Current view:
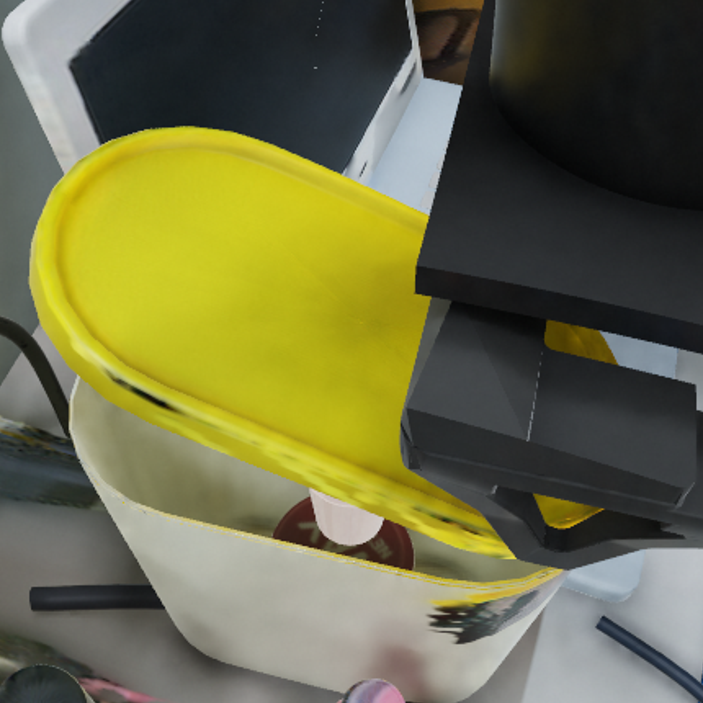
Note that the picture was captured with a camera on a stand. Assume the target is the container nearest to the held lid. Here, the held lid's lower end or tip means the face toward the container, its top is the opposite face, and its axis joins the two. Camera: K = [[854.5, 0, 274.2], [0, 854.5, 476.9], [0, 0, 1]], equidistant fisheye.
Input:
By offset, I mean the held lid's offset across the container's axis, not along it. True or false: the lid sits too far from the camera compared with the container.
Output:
True
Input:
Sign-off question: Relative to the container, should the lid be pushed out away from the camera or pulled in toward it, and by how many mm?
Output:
In toward the camera, 3.8 mm
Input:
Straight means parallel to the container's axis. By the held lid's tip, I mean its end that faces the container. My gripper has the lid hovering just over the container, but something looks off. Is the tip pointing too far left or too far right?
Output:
Too far left.
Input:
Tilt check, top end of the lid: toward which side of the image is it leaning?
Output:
Right
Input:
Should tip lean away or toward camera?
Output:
toward
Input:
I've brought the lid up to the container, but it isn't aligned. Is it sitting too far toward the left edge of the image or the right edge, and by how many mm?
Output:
The right edge, 2.6 mm
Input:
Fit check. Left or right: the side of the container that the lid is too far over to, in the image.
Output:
Right
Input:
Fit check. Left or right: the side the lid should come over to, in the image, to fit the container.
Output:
Left
